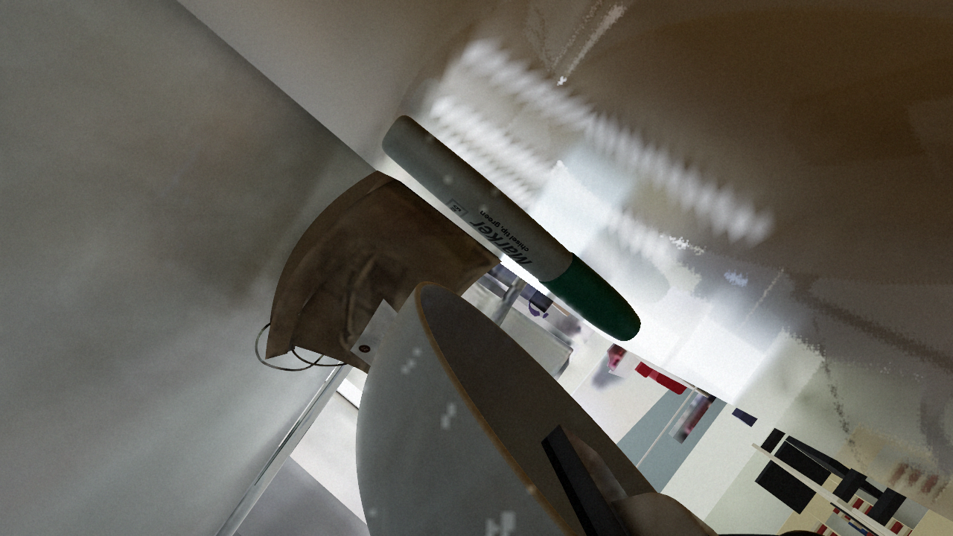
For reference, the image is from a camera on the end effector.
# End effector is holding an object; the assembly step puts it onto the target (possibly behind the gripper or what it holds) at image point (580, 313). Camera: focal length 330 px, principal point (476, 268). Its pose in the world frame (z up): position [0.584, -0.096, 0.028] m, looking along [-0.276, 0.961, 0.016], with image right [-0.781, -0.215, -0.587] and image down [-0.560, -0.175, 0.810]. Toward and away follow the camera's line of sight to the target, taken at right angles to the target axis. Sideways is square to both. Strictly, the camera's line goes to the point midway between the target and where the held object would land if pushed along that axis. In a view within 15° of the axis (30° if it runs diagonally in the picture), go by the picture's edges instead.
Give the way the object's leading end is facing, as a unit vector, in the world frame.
[-0.12, -0.06, -0.99]

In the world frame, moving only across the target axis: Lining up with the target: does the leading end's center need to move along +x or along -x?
+x

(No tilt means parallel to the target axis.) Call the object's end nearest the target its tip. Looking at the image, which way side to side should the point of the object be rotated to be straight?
Left

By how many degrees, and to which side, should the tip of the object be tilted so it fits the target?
8° to the left

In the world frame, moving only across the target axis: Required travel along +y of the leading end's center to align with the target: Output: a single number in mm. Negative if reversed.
+10.8

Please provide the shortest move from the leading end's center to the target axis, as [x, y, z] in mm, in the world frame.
[15.7, 10.8, 0.0]
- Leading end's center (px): (562, 413)
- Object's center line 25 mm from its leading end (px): (523, 451)
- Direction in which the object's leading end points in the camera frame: [0.69, -0.72, -0.04]
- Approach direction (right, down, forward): [0.59, -0.81, -0.02]
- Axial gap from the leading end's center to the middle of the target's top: 41.5 mm
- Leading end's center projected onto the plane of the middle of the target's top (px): (616, 339)
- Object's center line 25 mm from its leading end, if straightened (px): (529, 457)
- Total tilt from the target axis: 8°
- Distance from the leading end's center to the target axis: 19.1 mm
